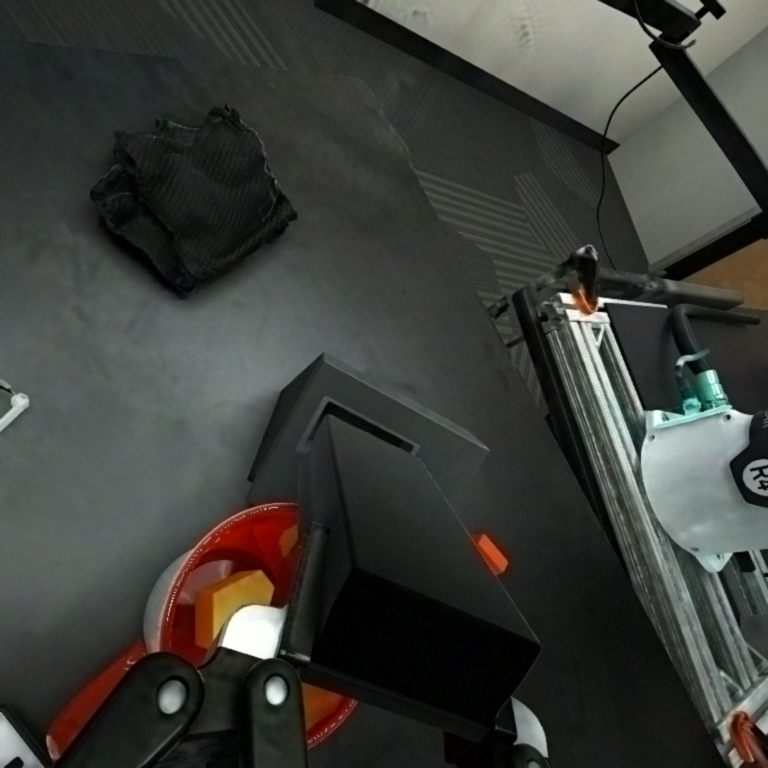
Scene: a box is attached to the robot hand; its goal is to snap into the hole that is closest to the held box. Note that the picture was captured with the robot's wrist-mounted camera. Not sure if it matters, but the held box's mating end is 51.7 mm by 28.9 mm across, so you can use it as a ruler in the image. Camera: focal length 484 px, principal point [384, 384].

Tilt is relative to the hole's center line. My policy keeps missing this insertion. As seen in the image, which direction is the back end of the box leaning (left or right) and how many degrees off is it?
Right, 2 degrees

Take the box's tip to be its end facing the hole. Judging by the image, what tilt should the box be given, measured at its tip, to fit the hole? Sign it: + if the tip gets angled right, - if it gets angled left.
2°

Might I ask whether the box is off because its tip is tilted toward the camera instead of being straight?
Yes

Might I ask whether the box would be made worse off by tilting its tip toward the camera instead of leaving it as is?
Yes

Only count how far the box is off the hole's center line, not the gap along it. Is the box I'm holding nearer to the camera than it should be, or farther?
It's nearer than it should be.

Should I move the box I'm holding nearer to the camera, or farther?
I should move it farther.

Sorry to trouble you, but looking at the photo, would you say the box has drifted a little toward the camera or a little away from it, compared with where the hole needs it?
toward
